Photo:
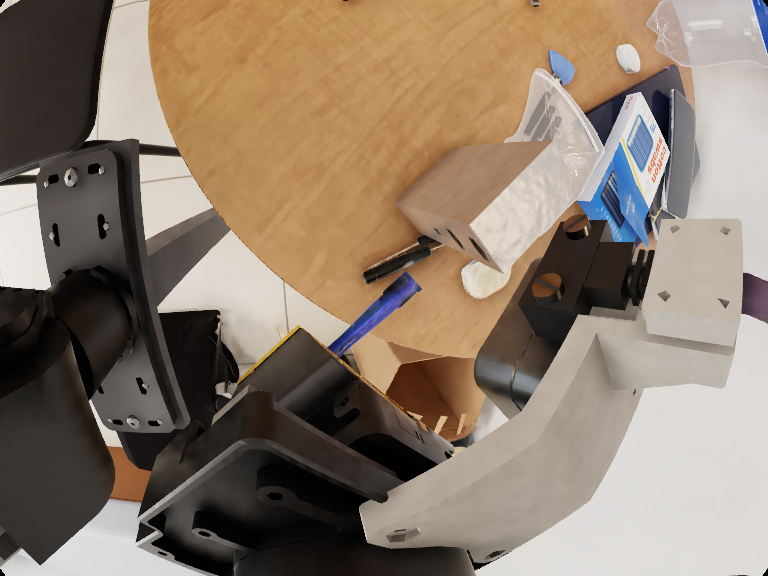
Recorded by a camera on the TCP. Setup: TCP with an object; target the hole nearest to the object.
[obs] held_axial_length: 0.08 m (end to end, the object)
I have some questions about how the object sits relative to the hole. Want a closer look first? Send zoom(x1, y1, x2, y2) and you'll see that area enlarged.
zoom(330, 200, 490, 360)
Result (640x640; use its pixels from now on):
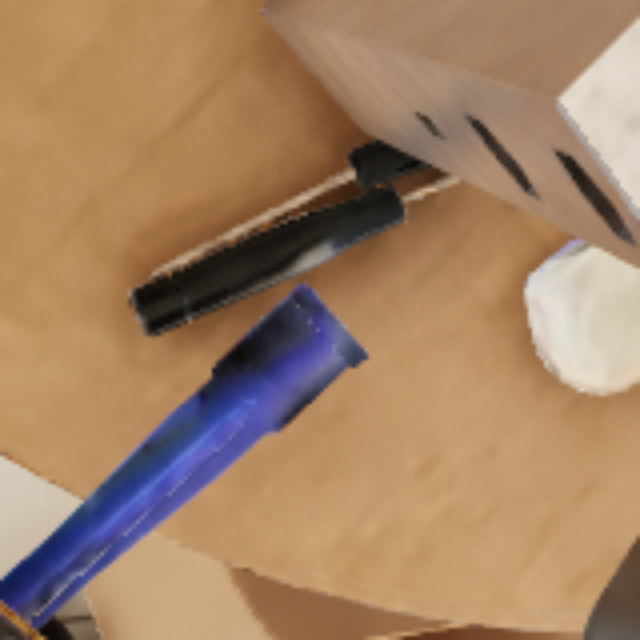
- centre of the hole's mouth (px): (504, 157)
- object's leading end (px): (337, 318)
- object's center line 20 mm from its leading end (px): (202, 441)
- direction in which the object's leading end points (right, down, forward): [0.74, -0.68, -0.03]
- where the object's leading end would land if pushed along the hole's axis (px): (511, 145)
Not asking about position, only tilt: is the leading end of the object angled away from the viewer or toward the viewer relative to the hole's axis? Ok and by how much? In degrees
1 degree away
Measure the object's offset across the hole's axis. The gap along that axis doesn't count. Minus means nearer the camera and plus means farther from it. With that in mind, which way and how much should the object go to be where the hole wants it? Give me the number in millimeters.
+7.2 mm
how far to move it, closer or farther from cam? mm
farther, 7.2 mm
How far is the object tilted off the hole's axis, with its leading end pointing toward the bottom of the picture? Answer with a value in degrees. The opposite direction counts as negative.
2
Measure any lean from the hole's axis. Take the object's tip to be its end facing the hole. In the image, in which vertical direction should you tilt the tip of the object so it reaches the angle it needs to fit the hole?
Up
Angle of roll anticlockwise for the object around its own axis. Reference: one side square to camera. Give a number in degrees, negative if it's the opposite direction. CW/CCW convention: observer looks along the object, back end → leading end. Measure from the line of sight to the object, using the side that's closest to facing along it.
-28
